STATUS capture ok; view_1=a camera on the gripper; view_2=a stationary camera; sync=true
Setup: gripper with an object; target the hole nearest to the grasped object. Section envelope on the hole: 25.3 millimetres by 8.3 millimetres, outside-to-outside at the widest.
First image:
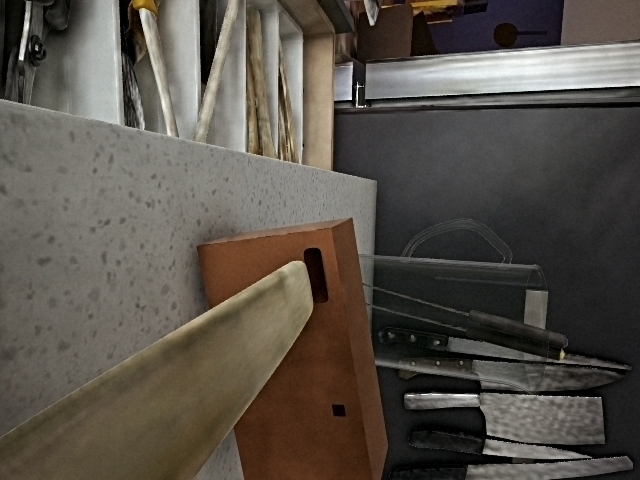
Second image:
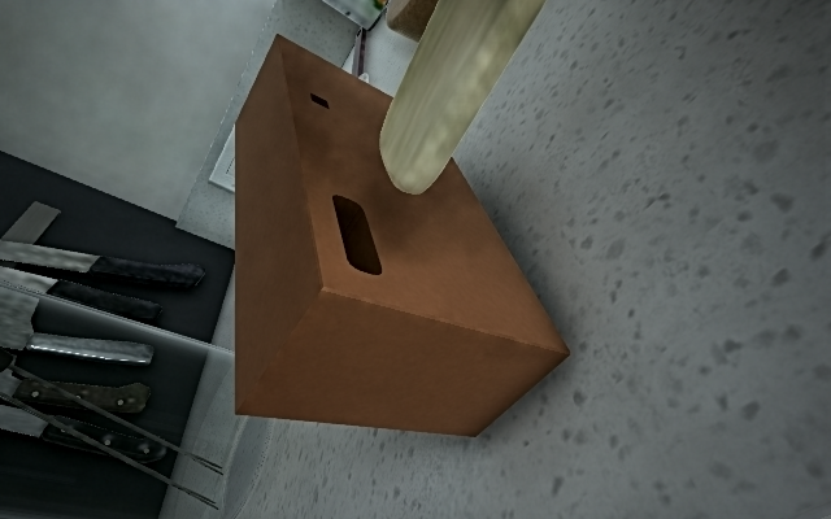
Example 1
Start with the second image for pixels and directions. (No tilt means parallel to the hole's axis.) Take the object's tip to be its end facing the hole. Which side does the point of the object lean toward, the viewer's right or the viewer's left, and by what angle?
The viewer's right, 5°
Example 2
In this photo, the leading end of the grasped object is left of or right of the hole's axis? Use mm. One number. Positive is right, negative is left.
-0.3
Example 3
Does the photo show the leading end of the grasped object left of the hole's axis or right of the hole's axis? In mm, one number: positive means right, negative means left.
-0.3
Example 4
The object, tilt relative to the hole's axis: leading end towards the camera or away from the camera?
Away
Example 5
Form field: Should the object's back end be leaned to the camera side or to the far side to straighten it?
The back end should be leaned 5° to the far side.
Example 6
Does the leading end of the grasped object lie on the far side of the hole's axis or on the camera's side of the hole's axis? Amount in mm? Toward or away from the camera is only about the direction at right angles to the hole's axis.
Camera's side, 0.8 mm
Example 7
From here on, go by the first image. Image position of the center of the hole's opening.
[315, 275]
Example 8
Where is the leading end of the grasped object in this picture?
[304, 284]
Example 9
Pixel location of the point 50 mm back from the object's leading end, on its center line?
[264, 323]
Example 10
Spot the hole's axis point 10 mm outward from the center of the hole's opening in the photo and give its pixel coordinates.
[308, 281]
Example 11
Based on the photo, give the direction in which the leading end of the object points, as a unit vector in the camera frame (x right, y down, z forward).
[0.19, -0.11, 0.98]
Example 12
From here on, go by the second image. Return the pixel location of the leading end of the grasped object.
[394, 174]
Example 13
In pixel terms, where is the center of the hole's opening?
[356, 232]
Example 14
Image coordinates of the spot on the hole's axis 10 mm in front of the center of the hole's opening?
[380, 197]
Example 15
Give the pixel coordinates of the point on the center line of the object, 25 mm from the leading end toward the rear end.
[459, 56]
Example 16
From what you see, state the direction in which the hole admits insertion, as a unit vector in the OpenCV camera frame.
[-0.55, 0.70, 0.46]
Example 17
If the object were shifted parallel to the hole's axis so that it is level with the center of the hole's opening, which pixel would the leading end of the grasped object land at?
[354, 233]
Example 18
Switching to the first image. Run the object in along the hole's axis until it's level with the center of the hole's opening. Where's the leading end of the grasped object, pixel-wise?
[317, 274]
